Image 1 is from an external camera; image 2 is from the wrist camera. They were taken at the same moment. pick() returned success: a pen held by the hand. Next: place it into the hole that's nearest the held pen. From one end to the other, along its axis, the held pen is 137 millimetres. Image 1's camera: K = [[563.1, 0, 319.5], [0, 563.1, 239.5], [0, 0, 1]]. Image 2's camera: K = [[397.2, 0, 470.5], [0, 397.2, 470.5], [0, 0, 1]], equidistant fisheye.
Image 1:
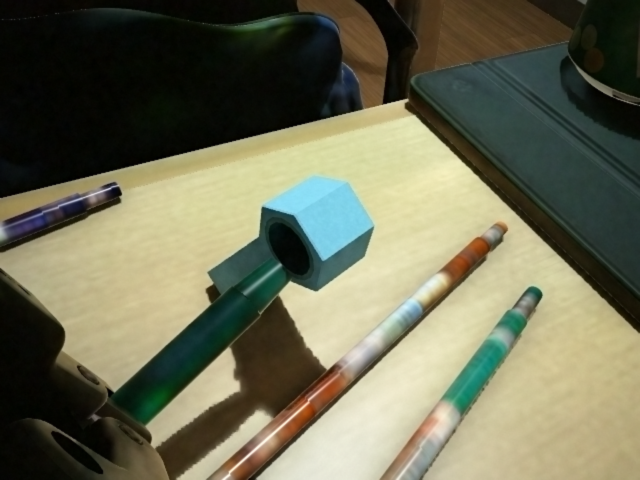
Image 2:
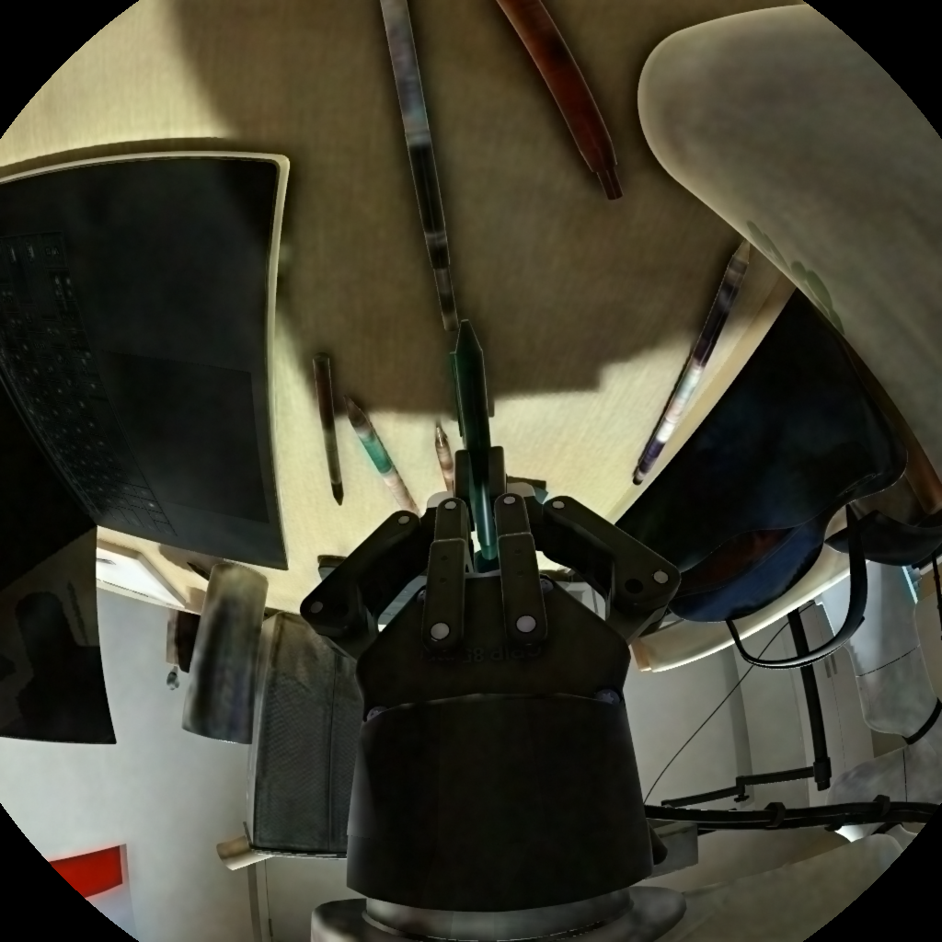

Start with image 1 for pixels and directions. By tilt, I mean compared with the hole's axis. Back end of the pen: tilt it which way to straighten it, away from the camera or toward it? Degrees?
Toward the camera, 14.7°

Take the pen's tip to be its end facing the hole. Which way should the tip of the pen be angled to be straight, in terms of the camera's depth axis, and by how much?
Away from the camera, 14.7°

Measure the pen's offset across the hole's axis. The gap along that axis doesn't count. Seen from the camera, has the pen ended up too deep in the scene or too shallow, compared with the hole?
Too deep

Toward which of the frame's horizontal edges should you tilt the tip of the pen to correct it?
Toward the bottom edge

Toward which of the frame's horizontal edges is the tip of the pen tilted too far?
Toward the top edge

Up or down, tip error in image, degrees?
Up 9.1°

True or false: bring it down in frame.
False
